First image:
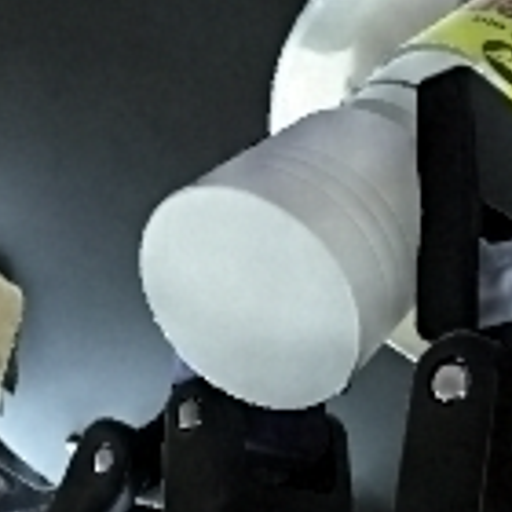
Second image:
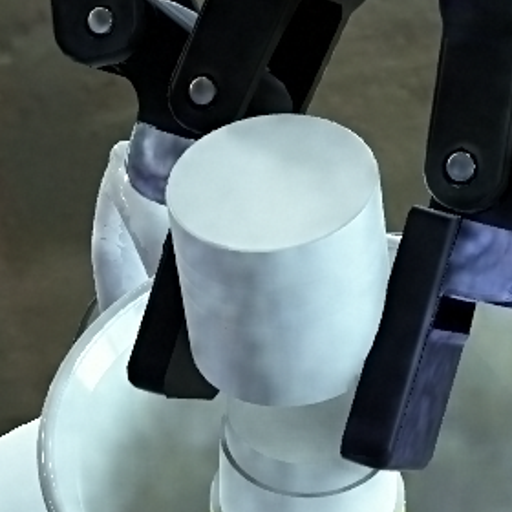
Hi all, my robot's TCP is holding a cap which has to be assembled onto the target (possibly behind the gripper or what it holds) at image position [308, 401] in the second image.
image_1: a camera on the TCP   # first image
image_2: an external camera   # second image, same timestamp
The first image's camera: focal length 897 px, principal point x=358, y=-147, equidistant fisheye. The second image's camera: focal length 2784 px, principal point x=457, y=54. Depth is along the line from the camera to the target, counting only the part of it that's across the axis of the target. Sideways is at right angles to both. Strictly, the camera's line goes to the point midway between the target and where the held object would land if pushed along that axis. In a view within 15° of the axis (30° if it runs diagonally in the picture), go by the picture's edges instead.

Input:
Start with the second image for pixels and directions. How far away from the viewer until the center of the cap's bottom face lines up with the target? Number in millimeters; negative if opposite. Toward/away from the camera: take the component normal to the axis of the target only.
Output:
-2.0
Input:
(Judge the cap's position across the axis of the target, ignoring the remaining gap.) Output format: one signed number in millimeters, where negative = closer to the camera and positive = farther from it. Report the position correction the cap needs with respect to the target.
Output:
-2.0
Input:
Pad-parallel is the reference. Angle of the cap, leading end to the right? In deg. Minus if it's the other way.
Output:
2
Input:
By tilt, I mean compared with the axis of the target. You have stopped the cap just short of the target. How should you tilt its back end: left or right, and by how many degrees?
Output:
Right, 6°
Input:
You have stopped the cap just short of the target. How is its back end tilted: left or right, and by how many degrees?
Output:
Left, 6°
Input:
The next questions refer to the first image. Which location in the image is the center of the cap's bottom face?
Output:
x=357, y=207
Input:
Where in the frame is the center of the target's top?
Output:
x=381, y=173
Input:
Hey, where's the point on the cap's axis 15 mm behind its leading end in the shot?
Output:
x=305, y=251
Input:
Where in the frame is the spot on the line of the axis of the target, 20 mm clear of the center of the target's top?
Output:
x=308, y=232
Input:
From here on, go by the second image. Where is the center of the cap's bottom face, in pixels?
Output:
x=293, y=333
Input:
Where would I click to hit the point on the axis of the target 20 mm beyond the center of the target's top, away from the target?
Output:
x=309, y=304
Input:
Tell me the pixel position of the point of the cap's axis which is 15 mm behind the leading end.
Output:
x=283, y=258
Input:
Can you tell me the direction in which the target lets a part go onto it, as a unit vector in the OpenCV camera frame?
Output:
[-0.04, 0.78, 0.63]
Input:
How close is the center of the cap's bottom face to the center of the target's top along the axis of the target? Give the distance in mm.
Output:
12.0 mm
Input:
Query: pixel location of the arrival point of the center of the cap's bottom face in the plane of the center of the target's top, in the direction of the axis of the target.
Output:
x=293, y=391
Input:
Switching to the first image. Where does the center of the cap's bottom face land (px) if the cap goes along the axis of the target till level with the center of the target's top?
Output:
x=398, y=172
